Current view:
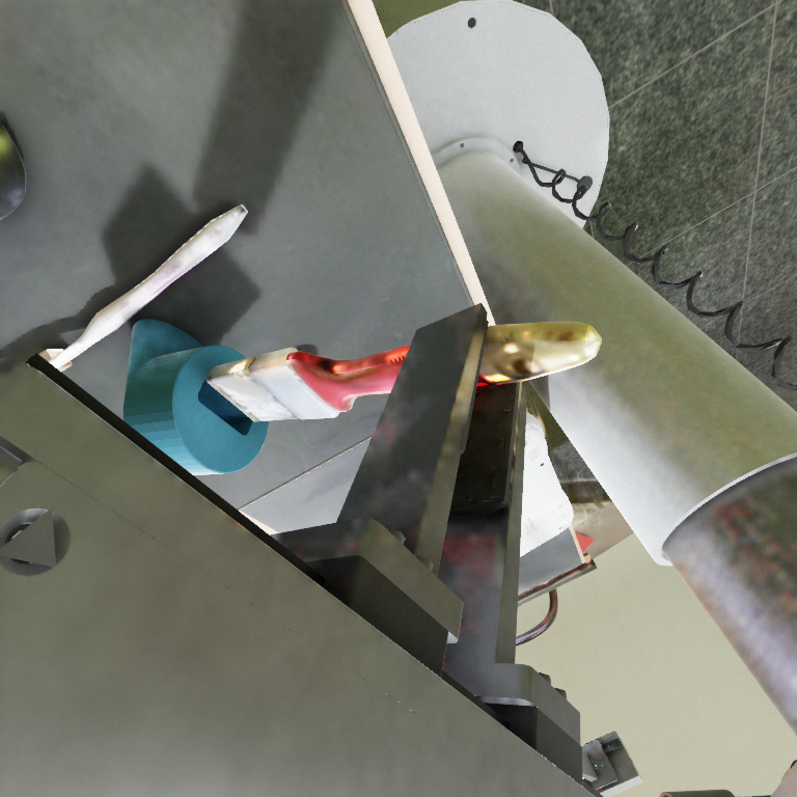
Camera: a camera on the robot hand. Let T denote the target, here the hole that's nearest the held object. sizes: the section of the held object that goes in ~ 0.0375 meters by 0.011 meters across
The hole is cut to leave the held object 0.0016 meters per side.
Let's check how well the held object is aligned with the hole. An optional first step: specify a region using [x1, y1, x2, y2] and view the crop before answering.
[120, 200, 540, 620]
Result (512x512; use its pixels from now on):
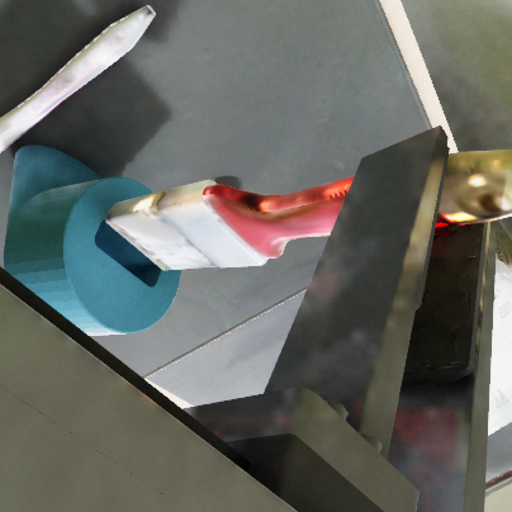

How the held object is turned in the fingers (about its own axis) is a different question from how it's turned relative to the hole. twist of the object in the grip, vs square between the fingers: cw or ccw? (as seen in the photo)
ccw

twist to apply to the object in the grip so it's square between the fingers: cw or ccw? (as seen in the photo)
cw

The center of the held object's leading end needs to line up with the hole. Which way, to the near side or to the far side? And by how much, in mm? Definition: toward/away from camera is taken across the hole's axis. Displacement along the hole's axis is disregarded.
far side, 0.5 mm

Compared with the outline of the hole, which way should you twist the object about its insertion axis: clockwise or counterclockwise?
Twist it counterclockwise.

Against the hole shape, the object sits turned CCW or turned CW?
CW

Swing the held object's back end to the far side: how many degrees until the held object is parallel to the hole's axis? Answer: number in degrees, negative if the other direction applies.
19
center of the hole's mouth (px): [130, 254]
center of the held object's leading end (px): [139, 237]
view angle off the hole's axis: 46°
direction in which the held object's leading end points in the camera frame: [-0.71, 0.07, 0.70]
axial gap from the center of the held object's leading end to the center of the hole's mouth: 7.1 mm
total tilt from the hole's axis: 19°
